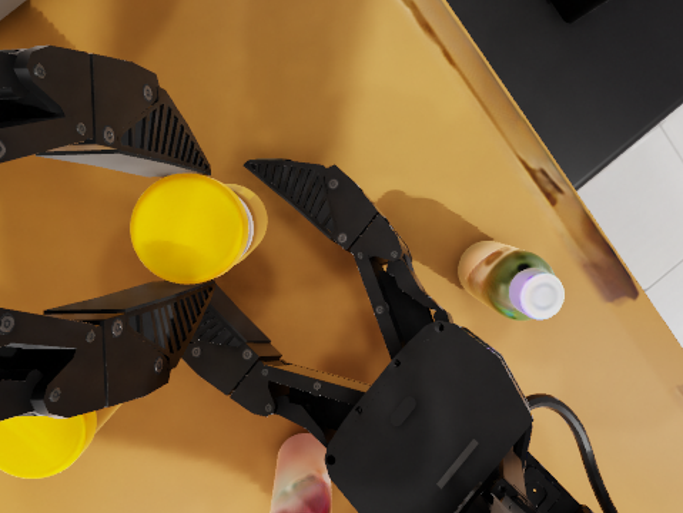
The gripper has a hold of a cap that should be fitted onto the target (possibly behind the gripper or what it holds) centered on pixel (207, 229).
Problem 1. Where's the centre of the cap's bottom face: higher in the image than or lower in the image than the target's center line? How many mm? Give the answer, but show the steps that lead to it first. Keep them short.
Leading end at [195, 228], target at [207, 229]
Gap along the axis ≈ 14.0 mm
Pushed straight on, it lands at [203, 225]
Its miss has a component of 3.5 px up in the image
Scale that way ≈ 2.2 px/mm
Offset = 3.5 / 2.2 = 1.6 mm
Answer: 1.6 mm higher
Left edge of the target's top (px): [162, 229]
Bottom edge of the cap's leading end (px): [196, 281]
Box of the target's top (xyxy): [162, 186, 250, 271]
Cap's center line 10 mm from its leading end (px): [187, 228]
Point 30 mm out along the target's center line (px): [190, 236]
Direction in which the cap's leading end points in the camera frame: [-0.06, -0.02, 1.00]
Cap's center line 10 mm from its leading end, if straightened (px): [189, 230]
